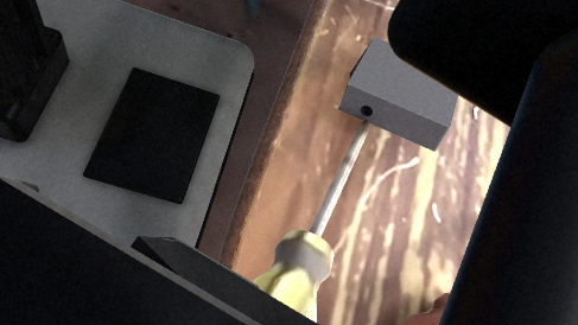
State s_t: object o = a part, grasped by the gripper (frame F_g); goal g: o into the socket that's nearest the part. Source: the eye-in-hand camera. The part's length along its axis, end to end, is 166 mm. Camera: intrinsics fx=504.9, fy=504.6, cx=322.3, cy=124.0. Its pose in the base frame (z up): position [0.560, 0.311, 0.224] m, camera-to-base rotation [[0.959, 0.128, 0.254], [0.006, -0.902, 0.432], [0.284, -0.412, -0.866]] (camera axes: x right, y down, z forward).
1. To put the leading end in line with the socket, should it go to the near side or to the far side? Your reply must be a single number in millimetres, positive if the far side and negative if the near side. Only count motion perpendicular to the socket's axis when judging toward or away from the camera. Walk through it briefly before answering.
Leading end at [367, 120], socket at [366, 110]
Gap along the axis ≈ 0.8 mm
Pushed straight in, it lands at [368, 119]
Its miss has a component of 7.1 px to the far side
Scale that way ≈ 1.74 px/mm
Offset = 7.1 / 1.74 = 4.1 mm
Answer: -4.1

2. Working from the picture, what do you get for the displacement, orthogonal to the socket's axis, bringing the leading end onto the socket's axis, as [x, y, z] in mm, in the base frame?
[-2.0, 2.2, 3.6]

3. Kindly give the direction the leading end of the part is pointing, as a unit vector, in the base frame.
[0.44, 0.86, -0.27]

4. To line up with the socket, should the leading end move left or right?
left

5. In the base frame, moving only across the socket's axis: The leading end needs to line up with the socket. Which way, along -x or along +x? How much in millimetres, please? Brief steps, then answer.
Move right ≈ -2.2 mm, along [0.90, -0.41, 0.14]
Move to the far side ≈ -4.1 mm, along [0.01, -0.32, -0.95]
x: -2.2 × 0.9 + -4.1 × 0.01 = -2.0 mm
Answer: -x, 2.0 mm

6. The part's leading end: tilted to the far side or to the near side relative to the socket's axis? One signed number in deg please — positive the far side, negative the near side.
-1

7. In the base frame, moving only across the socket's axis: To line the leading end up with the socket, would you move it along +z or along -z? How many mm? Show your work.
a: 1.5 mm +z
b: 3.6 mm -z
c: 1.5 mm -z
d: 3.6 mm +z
Move right ≈ -2.2 mm, along [0.90, -0.41, 0.14]
Move to the far side ≈ -4.1 mm, along [0.01, -0.32, -0.95]
z: -2.2 × 0.14 + -4.1 × -0.95 = 3.6 mm
Answer: d

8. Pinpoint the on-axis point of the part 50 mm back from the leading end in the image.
[328, 201]

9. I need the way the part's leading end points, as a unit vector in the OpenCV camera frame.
[0.35, -0.61, 0.72]

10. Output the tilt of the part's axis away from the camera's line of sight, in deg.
42 deg
